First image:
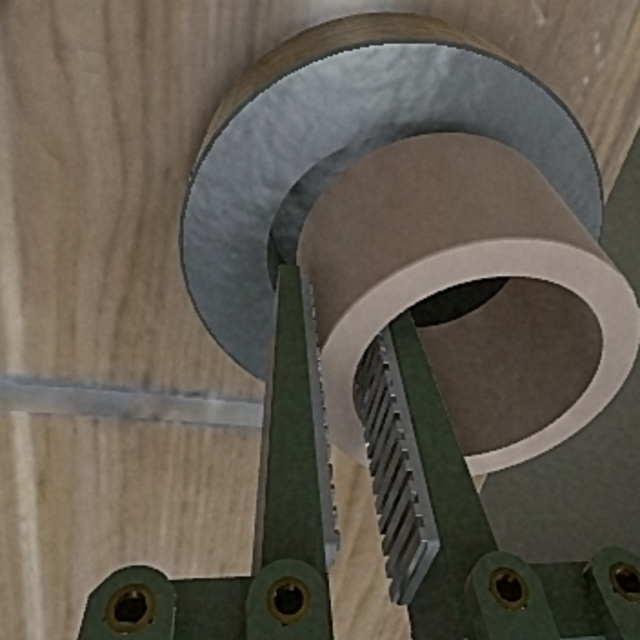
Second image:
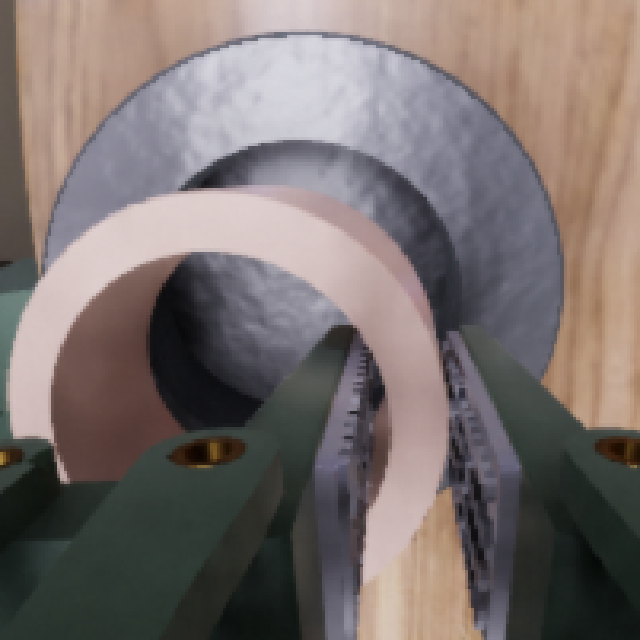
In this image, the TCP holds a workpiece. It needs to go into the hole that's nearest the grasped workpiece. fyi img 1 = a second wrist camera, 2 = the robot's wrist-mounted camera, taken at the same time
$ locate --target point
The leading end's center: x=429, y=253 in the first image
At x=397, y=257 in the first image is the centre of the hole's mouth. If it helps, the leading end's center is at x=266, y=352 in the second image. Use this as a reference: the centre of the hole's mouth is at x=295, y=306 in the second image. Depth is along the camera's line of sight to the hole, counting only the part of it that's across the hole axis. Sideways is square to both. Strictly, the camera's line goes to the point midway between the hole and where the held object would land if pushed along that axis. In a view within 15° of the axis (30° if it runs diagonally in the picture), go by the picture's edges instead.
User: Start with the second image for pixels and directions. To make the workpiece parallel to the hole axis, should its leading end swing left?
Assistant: Yes
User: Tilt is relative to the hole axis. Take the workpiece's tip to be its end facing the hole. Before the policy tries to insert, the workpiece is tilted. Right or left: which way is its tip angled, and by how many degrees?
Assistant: Right, 5 degrees
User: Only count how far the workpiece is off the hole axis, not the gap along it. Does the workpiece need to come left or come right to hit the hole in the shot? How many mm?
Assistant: Right, 3 mm
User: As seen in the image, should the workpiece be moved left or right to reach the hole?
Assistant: Right
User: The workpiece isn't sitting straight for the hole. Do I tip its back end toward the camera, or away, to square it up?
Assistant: Away
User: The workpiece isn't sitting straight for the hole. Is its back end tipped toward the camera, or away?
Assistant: Toward
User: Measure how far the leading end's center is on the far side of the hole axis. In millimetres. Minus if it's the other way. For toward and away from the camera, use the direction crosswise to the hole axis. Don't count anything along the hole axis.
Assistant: 10
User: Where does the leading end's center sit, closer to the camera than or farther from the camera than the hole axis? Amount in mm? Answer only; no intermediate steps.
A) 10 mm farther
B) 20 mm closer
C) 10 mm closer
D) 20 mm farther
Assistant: A
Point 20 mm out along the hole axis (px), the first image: x=407, y=292
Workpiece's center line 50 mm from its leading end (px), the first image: x=479, y=377
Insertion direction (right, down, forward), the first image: [-0.10, -0.50, 0.86]
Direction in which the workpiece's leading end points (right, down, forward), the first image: [-0.15, -0.57, 0.81]
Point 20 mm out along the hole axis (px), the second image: x=287, y=331
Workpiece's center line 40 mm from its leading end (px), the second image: x=224, y=412
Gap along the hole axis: 10 mm
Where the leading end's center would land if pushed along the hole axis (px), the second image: x=271, y=339
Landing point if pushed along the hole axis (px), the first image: x=423, y=237
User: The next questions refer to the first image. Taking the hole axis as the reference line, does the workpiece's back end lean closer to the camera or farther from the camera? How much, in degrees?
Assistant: Farther, 6°
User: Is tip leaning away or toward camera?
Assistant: toward
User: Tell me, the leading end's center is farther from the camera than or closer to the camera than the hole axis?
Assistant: Closer
